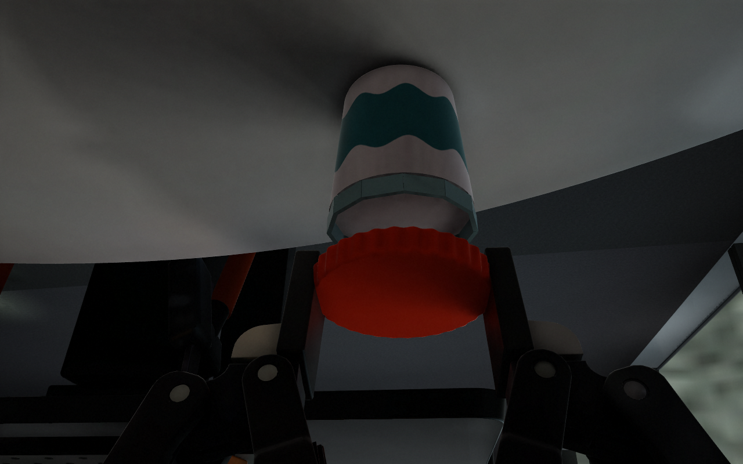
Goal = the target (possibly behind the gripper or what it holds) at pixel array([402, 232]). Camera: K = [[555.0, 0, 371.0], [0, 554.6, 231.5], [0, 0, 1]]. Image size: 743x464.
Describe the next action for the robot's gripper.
Tilt the held lid's back end 6° away from the viewer, pivoting on its leading end. Then guide it straight on.
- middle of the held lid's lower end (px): (401, 277)
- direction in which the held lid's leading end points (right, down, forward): [0.02, -0.81, 0.58]
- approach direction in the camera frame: [0.01, -0.87, 0.50]
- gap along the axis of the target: 14.7 mm
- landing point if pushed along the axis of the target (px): (400, 233)
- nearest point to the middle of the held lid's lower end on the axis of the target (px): (403, 276)
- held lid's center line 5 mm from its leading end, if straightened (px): (401, 292)
